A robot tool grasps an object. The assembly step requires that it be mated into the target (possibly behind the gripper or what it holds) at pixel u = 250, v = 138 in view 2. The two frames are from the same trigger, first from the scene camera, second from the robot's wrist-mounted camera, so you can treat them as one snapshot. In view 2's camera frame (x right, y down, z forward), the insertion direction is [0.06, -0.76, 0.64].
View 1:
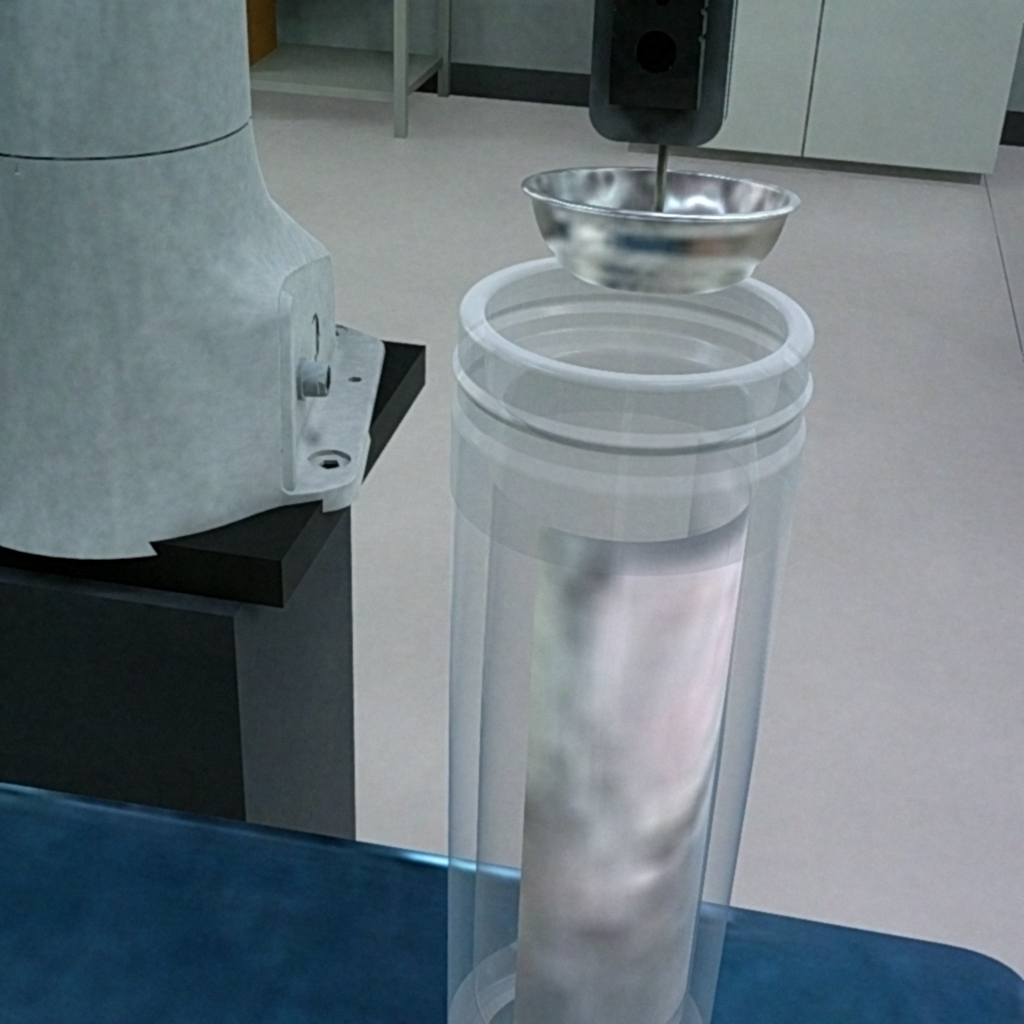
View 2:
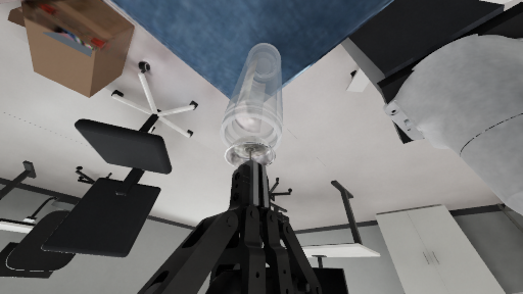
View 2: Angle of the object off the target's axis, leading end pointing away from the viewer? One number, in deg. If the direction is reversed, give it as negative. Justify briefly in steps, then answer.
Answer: If it were straight, the object would be seen about 50° from end-on
It's seen about 54° from end-on
Its rear end leans 54 - 50 = 4° away from the viewer, so its leading end points toward the viewer
So: -4
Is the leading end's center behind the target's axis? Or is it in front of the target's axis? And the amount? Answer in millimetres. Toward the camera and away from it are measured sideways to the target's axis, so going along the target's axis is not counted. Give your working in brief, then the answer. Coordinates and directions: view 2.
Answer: View 2: leading end at (250, 145), target at (250, 138)
View 1: leading end at (653, 275), target at (636, 311)
Let g be the gap along the axis, d the offset away from view 2's camera, and s the offset to the right in view 2
s ≈ 0.5 mm
In view 2 it looks 6.6 mm out along the axis: 0.73 g + 0.68 d = 6.6
In view 1 it looks 2.4 mm across the axis (right is positive): 0.85 d - 0.53 s = 2.4
Solving: g = 6.1 mm, d = 3.1 mm
So: behind, 3.1 mm
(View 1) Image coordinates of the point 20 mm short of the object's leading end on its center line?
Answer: (662, 158)
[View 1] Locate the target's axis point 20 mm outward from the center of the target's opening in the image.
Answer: (645, 199)
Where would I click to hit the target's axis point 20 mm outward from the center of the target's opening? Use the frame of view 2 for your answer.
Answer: (248, 154)
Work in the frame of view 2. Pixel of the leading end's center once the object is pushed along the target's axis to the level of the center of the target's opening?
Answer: (251, 140)
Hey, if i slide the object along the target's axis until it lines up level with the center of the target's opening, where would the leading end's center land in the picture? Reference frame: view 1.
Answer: (650, 307)
